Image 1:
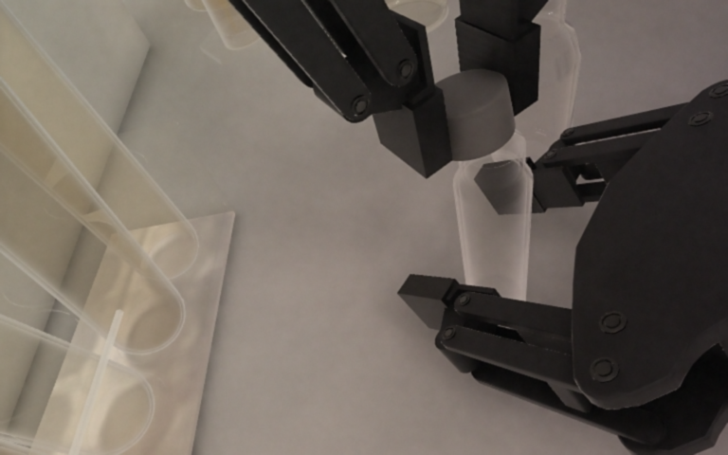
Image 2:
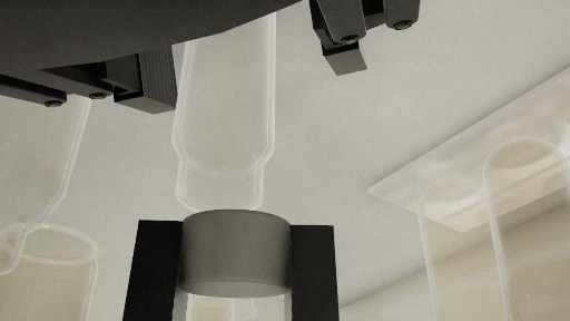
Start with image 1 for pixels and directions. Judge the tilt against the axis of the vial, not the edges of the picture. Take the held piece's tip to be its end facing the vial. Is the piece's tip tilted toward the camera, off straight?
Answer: Yes.
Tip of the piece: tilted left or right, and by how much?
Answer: Right by 8°
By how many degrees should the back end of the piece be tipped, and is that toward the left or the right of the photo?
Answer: 8°, toward the right.
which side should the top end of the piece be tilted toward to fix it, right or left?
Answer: right
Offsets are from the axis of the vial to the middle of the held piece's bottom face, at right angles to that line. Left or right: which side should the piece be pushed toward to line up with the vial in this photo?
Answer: right
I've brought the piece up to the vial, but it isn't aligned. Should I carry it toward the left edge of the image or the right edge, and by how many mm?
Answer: The right edge, 4 mm
